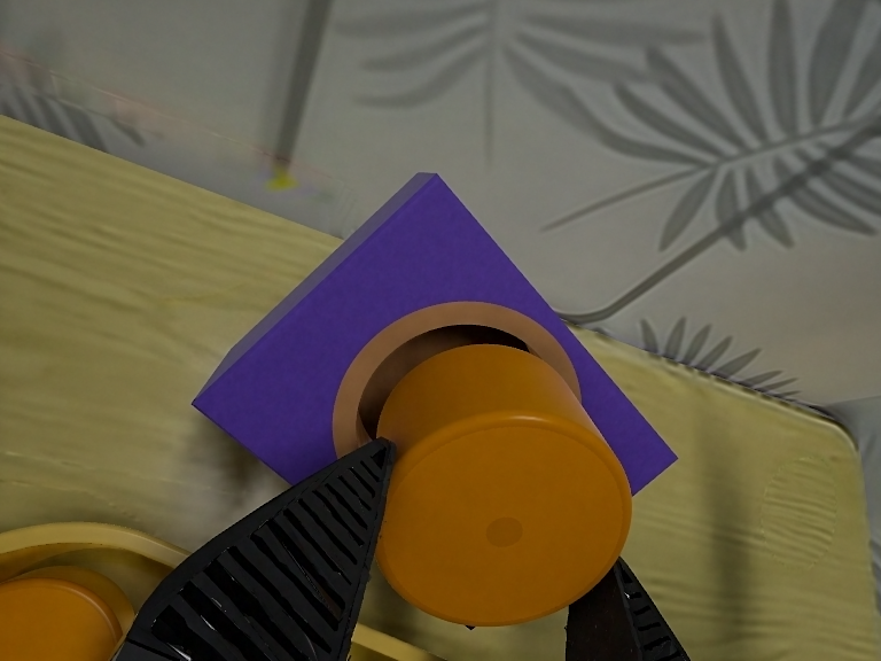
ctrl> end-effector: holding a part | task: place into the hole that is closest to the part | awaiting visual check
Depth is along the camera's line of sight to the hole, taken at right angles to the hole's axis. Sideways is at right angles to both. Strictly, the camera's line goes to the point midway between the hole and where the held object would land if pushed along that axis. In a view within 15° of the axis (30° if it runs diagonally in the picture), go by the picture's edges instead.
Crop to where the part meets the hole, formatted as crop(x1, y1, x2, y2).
crop(250, 230, 620, 600)
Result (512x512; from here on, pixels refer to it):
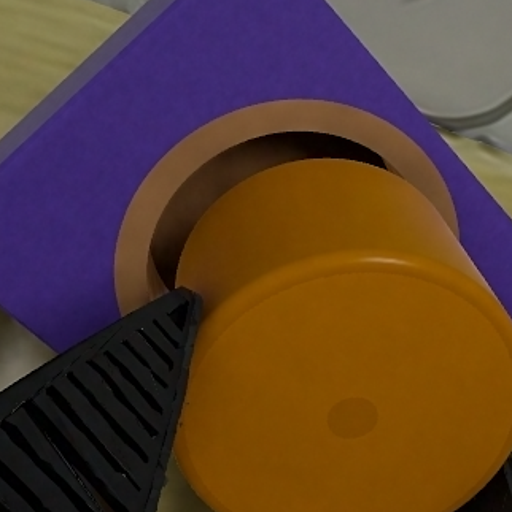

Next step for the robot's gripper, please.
Tilt the part's tail end 5° right and 2° towards the camera, pivoting on its leading end. Move the part 3.2 mm left and 2.9 mm towards the camera. Then slide it straight in.

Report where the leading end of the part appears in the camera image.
(316, 284)

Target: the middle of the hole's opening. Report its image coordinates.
(292, 268)

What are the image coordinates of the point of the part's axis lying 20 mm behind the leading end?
(333, 348)

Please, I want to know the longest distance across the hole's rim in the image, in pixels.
287

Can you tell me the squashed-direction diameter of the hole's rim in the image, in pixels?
255

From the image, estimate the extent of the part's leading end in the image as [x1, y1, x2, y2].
[176, 156, 453, 397]

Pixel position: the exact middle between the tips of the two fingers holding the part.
(338, 353)

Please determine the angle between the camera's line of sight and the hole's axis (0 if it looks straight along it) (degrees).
28

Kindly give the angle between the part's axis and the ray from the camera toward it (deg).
33

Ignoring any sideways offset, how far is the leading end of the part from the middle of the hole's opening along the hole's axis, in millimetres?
4.2 mm

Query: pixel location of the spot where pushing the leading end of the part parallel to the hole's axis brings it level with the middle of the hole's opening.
(312, 274)

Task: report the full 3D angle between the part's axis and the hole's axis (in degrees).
5
